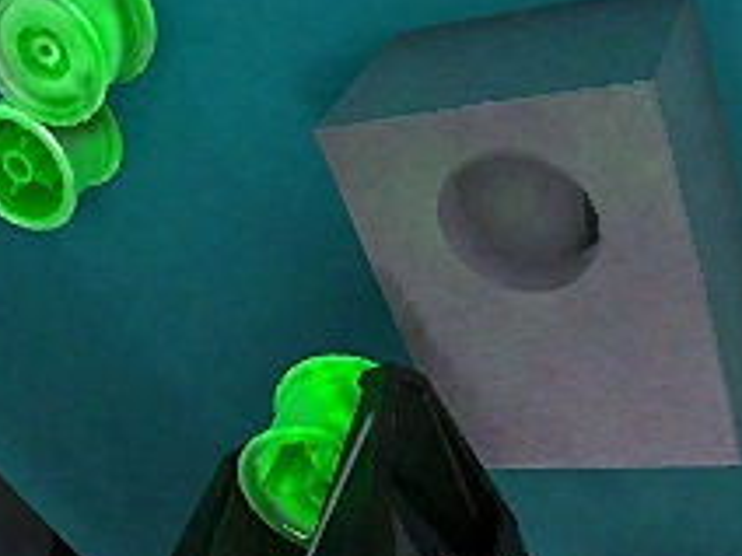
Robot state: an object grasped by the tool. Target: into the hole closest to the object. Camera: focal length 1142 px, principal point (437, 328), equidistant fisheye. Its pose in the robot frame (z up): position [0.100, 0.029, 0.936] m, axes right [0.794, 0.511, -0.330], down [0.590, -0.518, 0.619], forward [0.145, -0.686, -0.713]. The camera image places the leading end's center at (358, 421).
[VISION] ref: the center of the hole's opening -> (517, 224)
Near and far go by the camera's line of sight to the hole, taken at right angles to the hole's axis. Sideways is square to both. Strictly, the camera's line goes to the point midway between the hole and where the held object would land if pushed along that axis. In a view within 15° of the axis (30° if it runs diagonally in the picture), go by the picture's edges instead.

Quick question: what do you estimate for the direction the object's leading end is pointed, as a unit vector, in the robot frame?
[-0.06, -0.06, -1.00]
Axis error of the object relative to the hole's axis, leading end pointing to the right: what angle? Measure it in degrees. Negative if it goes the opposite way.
-4
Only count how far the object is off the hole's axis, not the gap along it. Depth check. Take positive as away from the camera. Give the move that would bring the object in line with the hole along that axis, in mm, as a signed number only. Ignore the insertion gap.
-12.1
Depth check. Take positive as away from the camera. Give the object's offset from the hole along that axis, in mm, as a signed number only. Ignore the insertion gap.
+12.1
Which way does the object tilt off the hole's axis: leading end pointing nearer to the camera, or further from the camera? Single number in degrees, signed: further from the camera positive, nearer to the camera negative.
3
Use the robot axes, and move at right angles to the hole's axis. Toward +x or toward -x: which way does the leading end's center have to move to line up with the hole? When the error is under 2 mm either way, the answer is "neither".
+x
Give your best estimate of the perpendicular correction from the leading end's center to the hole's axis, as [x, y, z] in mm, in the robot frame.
[3.1, 13.0, 0.0]
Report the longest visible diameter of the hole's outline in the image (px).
170 px
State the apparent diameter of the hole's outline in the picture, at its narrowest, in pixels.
133 px
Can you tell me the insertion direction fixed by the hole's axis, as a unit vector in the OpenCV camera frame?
[0.33, -0.62, 0.71]
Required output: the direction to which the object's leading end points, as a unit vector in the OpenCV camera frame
[0.25, -0.62, 0.75]
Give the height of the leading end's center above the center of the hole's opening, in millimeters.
30.9 mm
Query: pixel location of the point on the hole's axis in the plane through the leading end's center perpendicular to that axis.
(437, 382)
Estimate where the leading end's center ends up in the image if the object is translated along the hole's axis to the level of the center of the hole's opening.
(445, 266)
